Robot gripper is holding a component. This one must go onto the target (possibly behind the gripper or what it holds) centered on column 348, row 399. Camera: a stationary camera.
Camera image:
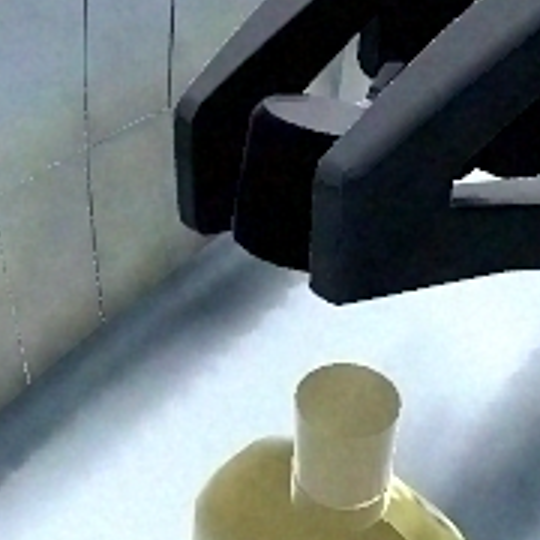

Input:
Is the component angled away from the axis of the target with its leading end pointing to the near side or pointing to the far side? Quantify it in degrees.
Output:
near side, 9°
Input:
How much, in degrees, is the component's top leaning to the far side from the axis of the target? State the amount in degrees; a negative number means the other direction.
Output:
9
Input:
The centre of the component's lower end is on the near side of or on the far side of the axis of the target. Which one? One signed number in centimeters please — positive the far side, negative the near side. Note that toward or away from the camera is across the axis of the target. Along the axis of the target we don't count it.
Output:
0.87
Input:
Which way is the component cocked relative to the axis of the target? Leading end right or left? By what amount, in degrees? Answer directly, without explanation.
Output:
left, 6°
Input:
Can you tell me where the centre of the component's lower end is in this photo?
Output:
(300, 242)
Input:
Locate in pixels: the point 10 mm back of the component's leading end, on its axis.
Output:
(320, 152)
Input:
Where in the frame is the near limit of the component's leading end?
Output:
(296, 275)
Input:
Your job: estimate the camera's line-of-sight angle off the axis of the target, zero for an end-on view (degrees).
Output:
46°
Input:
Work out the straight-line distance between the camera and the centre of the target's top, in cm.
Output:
8.3 cm
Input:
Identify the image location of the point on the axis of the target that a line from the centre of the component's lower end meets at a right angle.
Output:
(358, 298)
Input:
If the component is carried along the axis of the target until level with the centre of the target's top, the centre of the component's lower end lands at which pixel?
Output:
(295, 341)
